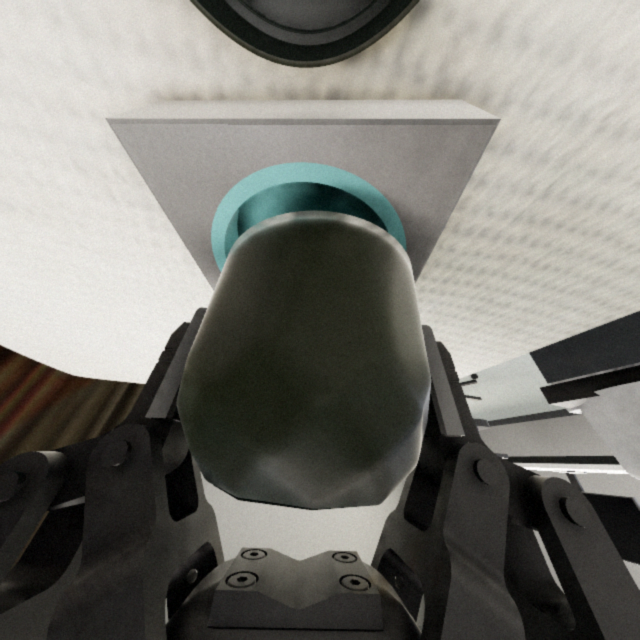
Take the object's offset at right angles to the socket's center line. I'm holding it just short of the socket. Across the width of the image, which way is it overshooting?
To the right.
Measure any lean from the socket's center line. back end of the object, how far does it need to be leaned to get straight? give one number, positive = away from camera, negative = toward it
-5°
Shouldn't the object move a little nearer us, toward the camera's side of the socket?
No
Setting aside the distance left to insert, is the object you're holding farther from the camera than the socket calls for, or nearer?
Nearer
